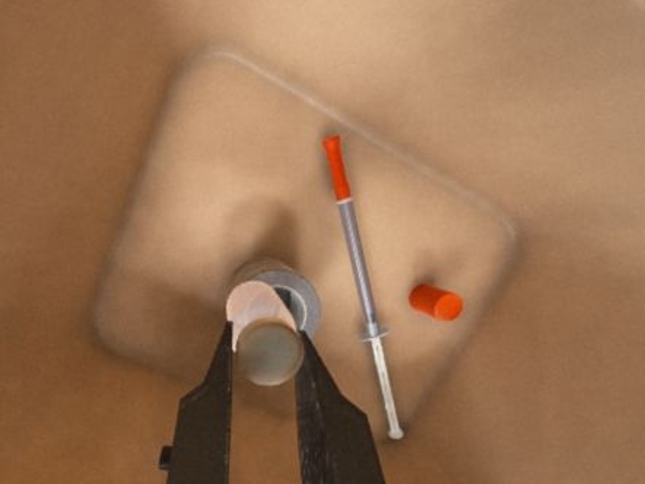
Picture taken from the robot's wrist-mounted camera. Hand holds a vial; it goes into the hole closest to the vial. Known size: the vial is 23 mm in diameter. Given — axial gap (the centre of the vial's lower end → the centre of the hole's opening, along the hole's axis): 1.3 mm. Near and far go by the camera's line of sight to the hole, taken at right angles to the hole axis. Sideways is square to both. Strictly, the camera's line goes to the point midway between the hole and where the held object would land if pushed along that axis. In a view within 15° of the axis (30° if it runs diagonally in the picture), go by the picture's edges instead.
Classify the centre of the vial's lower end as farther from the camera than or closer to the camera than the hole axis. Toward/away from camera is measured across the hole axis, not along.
Closer

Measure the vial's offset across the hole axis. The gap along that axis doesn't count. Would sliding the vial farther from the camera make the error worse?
No
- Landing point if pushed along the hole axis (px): [252, 305]
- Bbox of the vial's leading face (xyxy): [226, 280, 278, 330]
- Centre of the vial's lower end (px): [253, 305]
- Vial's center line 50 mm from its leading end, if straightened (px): [272, 351]
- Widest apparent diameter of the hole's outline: 58 px
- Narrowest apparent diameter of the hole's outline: 54 px
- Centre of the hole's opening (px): [276, 315]
